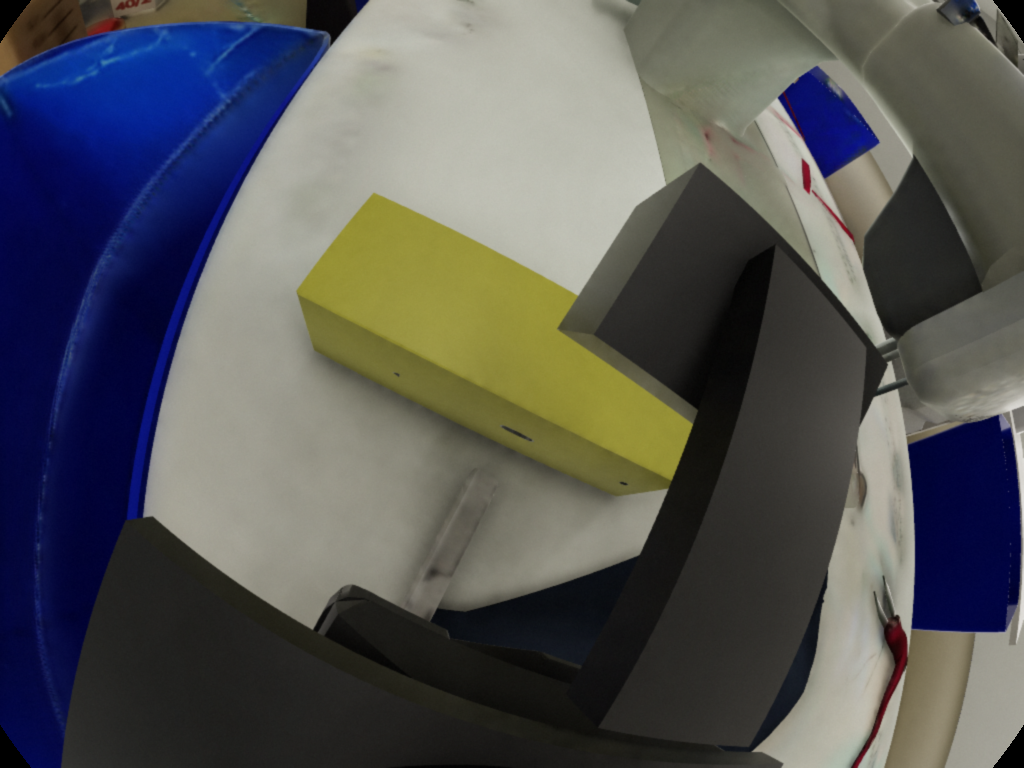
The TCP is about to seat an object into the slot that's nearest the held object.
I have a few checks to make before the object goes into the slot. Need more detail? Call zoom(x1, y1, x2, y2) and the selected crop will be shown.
zoom(410, 400, 620, 610)
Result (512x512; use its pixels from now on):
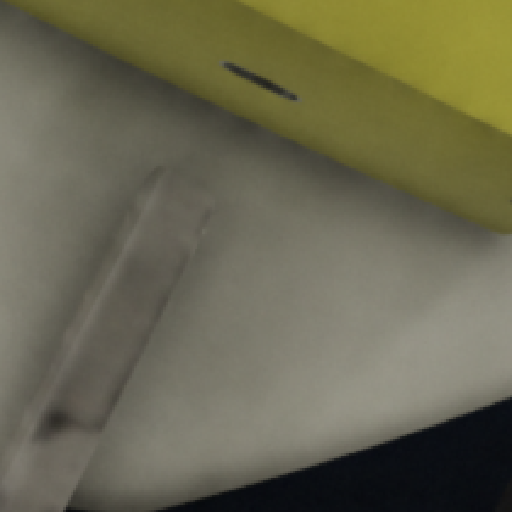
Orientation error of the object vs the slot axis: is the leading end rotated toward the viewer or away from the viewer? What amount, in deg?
Away, 5 deg
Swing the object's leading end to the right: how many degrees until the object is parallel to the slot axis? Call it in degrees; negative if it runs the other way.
-4
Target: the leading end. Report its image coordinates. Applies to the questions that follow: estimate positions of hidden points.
(186, 181)
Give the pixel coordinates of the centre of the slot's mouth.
(260, 81)
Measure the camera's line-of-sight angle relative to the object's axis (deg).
74 deg
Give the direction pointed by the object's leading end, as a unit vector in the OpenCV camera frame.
[0.41, -0.78, 0.48]
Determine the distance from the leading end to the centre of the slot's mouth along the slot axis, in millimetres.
18.2 mm
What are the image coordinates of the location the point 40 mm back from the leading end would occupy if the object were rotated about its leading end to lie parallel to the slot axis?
(84, 428)
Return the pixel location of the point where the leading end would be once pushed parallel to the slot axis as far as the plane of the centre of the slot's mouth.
(230, 75)
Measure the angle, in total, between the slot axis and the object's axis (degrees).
7 deg
